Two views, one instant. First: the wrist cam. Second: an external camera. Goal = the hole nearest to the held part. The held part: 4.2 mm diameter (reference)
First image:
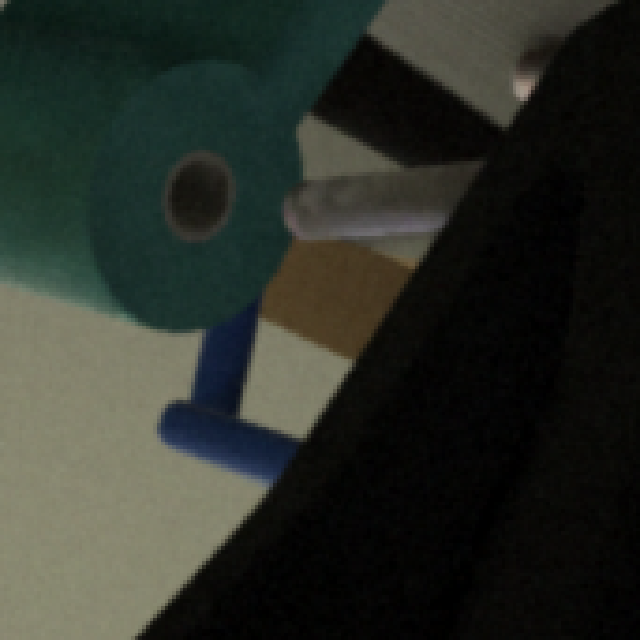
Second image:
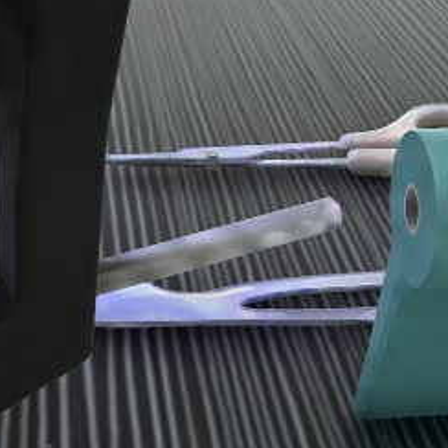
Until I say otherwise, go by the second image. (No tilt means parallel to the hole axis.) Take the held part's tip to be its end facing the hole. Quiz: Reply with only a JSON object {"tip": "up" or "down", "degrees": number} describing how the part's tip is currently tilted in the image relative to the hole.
{"tip": "up", "degrees": 12}

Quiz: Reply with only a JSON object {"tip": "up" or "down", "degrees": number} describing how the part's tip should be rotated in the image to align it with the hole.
{"tip": "down", "degrees": 12}

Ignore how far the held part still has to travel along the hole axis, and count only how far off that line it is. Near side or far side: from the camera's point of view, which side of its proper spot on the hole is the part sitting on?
Far side

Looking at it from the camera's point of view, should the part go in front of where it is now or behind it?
front

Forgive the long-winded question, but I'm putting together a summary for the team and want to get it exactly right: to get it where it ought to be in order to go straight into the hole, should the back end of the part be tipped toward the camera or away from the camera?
Away

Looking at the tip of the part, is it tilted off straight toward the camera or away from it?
Away
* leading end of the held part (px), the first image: [307, 210]
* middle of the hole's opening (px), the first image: [199, 196]
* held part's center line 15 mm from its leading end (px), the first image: [405, 200]
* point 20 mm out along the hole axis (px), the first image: [387, 240]
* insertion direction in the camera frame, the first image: [-0.67, -0.08, 0.74]
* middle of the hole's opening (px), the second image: [411, 208]
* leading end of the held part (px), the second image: [335, 212]
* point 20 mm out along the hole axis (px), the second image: [255, 213]
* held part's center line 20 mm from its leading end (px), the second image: [192, 252]
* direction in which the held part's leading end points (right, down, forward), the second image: [0.87, -0.23, 0.43]
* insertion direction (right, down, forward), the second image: [0.98, -0.02, 0.18]
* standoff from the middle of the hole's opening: 9.4 mm
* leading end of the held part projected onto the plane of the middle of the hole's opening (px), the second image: [406, 210]
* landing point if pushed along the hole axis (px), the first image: [222, 191]
